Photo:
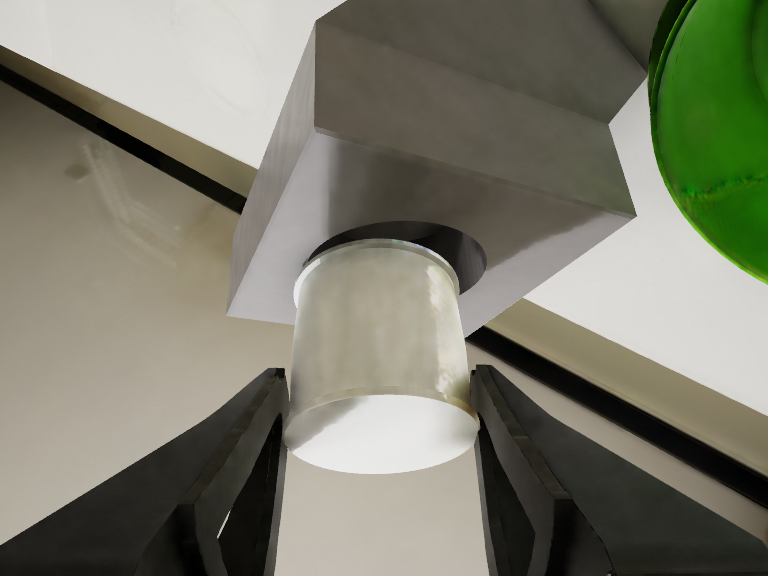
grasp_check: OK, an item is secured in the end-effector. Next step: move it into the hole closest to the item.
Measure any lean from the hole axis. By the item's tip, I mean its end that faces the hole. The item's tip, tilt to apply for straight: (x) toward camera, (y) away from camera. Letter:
x
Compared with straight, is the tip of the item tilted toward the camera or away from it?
The tip is tilted 10° away from the camera.
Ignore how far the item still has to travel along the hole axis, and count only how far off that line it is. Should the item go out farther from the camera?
No
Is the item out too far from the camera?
Yes
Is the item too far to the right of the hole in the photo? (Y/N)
N
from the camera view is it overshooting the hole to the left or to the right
to the left
